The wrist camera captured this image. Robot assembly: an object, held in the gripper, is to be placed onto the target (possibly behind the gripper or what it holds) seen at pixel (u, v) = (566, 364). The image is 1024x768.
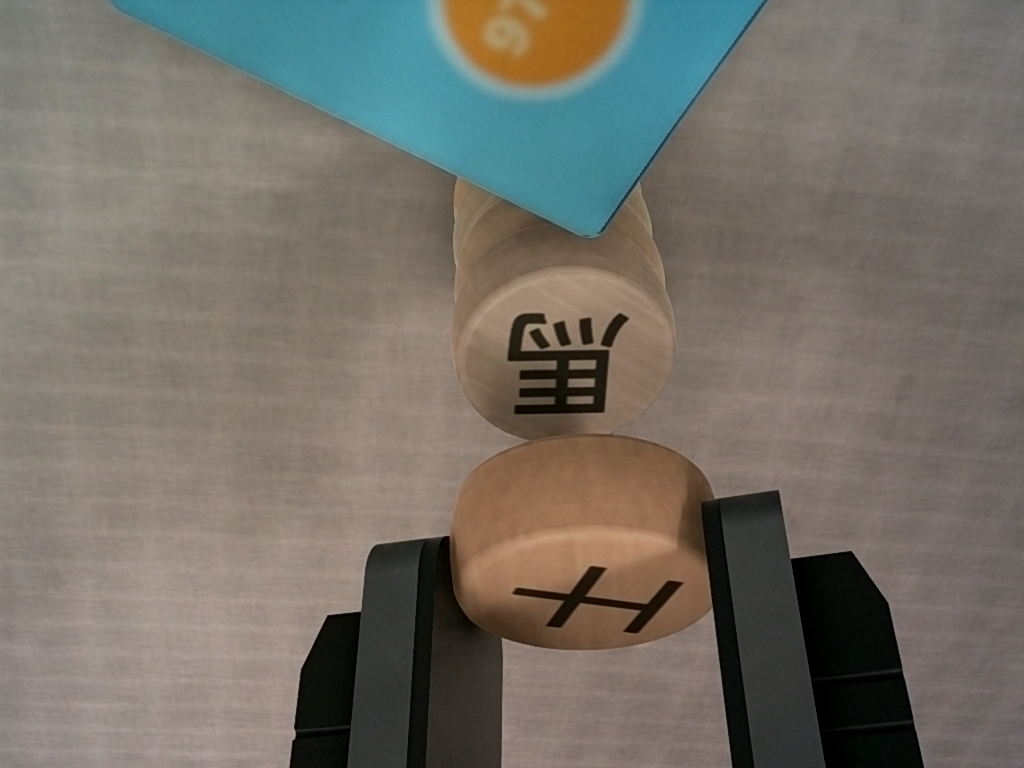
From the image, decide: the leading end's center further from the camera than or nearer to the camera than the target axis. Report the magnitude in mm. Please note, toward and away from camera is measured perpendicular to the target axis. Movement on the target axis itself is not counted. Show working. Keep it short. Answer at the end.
Leading end at (583, 499), target at (566, 364)
Gap along the axis ≈ 21.5 mm
Pushed straight on, it lands at (564, 363)
Its miss has a component of 0.7 px nearer to the camera
Scale that way ≈ 7.25 px/mm
Offset = 0.7 / 7.25 = 0.1 mm
Answer: 0.1 mm nearer
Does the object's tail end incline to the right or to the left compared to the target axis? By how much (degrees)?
5 degrees left
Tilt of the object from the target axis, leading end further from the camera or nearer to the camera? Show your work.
Leading end at (583, 499)
10 mm back along its center line: (587, 595)
If it were straight, that would be at (594, 576)
The difference has a component of 20.5 px further from the camera
At about 7.58 px/mm, that's 20.5 / 7.58 = 2.7 mm
Its tail end leans asin(2.7 / 10) = 16° that way, so its leading end points nearer to the camera
Answer: Nearer
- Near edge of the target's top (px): (553, 270)
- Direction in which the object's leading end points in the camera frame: [0.00, -0.81, 0.59]
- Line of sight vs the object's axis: 60 degrees
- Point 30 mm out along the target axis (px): (594, 564)
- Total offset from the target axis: 0.2 mm
